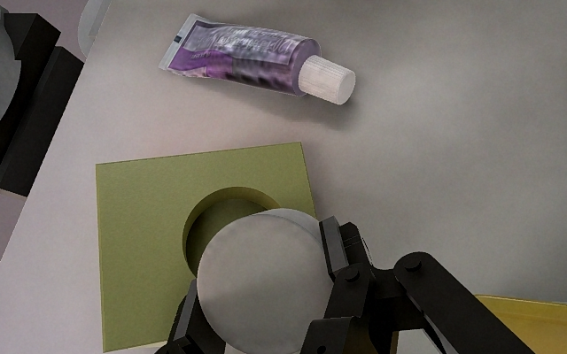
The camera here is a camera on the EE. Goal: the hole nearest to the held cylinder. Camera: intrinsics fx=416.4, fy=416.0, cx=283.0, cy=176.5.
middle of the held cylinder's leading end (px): (283, 266)
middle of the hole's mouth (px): (238, 238)
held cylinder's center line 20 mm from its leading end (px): (273, 276)
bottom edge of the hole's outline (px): (236, 295)
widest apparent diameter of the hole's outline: 111 px
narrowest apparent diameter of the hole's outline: 108 px
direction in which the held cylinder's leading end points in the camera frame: [0.21, 0.01, 0.98]
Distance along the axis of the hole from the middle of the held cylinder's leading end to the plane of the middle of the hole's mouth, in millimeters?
Can't tell exactly when looking along the axis: probably 0 to 16 mm. A look from the side would help.
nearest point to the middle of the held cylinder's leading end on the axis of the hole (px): (239, 233)
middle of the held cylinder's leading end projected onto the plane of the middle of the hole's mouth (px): (280, 270)
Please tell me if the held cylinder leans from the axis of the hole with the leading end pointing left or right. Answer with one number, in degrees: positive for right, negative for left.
20
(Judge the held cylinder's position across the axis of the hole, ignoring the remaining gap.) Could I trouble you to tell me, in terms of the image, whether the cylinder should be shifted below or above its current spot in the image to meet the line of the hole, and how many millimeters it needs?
Above, 15.0 mm
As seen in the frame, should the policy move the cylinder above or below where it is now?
Above
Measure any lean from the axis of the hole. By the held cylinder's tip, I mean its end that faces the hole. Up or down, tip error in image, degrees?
Up 19°
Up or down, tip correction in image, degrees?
Down 19°
